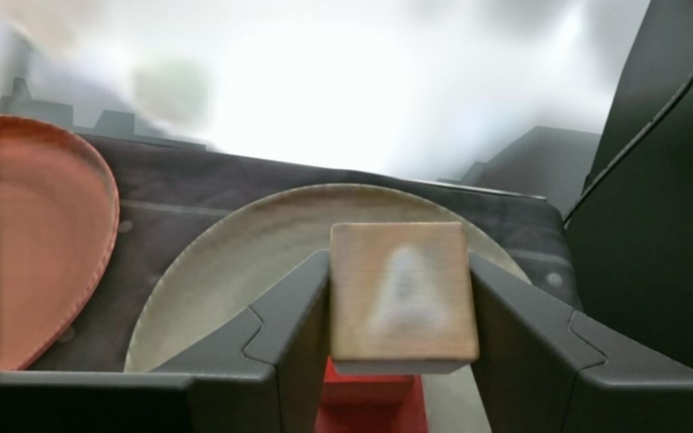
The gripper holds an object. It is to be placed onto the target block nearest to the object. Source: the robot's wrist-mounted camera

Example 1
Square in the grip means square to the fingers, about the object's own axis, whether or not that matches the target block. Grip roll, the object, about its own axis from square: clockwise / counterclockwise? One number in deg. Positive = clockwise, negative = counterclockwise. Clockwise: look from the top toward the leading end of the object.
-1
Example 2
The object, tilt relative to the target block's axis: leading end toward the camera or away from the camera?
away
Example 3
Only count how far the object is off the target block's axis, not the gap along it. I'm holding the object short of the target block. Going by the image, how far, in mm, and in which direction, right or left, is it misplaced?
5.8 mm, right
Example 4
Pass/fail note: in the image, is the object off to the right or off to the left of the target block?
Off to the right
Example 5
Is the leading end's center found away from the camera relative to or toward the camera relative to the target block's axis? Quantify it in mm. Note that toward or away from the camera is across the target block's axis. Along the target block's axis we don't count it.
toward, 5.7 mm
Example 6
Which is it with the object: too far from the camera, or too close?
Too close to the camera, 5.7 mm.
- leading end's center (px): [391, 316]
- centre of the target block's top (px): [365, 335]
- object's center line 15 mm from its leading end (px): [395, 302]
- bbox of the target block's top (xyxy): [319, 293, 415, 382]
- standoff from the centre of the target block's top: 30.8 mm
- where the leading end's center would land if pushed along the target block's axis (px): [377, 357]
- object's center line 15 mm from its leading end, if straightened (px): [400, 290]
